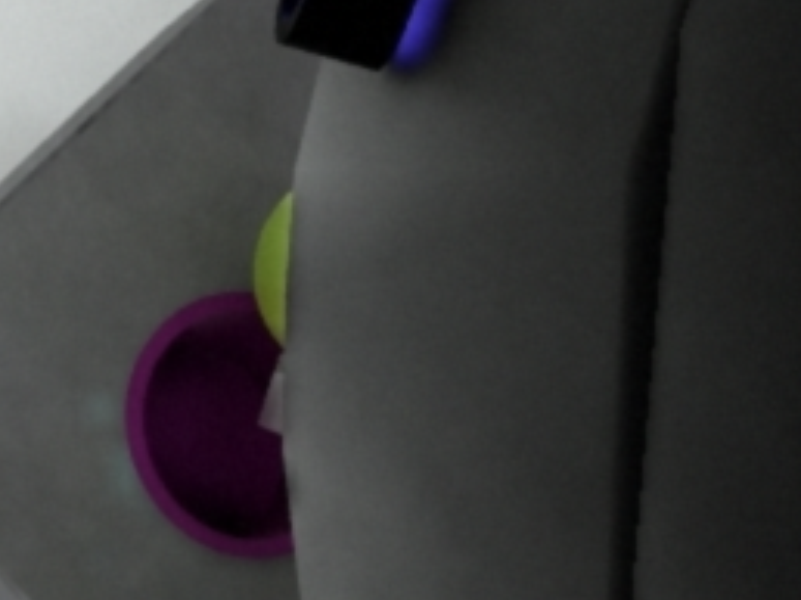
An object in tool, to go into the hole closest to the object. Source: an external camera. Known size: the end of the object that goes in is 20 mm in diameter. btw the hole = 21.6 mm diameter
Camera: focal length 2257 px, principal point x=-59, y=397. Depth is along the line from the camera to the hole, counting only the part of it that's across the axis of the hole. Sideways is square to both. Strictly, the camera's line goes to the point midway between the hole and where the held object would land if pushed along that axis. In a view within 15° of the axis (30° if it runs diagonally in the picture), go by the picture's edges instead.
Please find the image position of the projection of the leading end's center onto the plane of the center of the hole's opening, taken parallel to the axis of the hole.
x=318, y=292
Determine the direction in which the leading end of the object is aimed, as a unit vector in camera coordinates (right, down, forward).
[-0.03, -0.08, 1.00]
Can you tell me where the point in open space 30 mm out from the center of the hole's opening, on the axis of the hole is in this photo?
x=421, y=356
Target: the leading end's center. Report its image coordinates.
x=360, y=272
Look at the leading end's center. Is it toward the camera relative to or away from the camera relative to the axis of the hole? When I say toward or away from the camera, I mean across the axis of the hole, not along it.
away
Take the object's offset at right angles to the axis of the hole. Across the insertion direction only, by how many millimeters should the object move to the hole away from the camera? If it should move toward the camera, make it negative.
-12.3 mm
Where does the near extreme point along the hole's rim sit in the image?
x=153, y=467
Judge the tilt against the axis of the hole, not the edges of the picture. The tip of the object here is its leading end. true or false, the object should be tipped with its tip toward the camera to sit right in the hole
true
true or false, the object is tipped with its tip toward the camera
false
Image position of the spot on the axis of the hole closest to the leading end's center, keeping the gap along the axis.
x=291, y=407
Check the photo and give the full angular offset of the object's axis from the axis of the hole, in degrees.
23°
